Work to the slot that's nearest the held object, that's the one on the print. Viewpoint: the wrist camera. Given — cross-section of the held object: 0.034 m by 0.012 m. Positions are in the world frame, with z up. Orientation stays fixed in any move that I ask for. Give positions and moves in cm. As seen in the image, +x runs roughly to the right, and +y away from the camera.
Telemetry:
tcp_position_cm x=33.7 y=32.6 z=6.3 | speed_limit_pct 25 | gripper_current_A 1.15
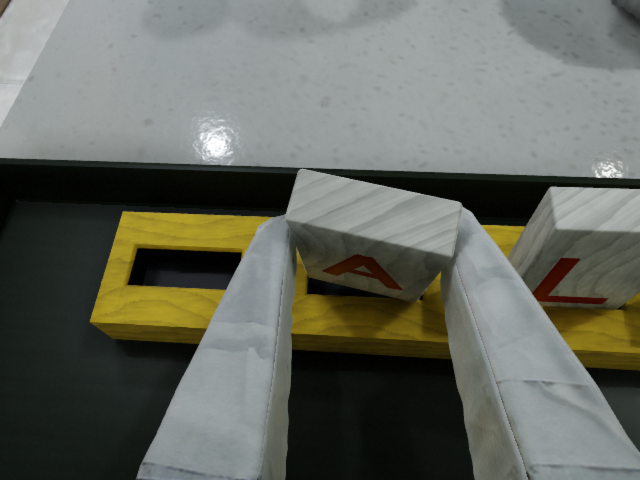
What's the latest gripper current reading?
1.15 A

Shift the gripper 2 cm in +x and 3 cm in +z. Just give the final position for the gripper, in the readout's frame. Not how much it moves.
x=35.7 y=32.6 z=9.3
